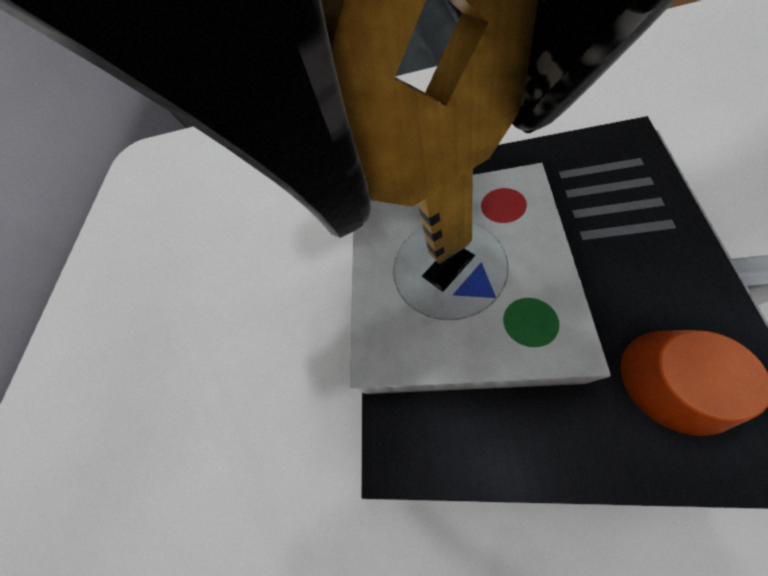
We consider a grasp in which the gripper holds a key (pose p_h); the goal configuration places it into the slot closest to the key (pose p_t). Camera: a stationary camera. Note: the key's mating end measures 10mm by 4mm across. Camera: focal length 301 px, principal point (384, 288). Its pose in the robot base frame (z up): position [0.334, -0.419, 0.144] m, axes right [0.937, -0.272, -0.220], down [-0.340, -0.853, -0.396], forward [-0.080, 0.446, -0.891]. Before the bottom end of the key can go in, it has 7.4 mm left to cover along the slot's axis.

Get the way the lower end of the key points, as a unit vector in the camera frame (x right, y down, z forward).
[0.25, 0.46, 0.85]
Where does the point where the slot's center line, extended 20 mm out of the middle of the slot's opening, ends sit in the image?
(445, 221)
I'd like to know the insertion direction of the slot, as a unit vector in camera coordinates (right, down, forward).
[0.22, 0.40, 0.89]
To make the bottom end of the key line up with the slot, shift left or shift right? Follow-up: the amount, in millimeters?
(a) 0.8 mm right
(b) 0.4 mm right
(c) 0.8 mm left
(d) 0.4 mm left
c
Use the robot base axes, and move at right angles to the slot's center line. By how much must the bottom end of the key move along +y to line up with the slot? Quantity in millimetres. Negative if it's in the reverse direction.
0.6
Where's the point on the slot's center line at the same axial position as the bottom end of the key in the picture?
(447, 252)
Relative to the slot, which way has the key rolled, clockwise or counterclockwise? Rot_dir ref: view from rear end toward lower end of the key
clockwise
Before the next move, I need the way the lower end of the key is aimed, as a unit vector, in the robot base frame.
[0.01, -0.08, -1.00]
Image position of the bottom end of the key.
(450, 252)
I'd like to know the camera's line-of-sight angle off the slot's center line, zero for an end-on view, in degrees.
27°
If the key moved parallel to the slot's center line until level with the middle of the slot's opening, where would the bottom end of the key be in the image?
(451, 266)
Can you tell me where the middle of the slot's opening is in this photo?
(448, 265)
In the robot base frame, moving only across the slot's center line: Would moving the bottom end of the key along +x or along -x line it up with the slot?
-x
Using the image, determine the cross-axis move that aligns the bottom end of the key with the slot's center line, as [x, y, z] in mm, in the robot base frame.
[-0.7, 0.6, 0.0]
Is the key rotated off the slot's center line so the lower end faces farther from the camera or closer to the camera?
closer
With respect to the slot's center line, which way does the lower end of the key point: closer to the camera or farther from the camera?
closer
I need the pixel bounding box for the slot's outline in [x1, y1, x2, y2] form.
[424, 244, 472, 288]
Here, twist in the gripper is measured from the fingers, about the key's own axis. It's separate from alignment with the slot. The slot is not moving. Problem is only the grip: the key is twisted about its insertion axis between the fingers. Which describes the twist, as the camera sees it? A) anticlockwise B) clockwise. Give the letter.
A
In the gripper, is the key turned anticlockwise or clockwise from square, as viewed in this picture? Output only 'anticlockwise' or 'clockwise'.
anticlockwise
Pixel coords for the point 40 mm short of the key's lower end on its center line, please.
(433, 80)
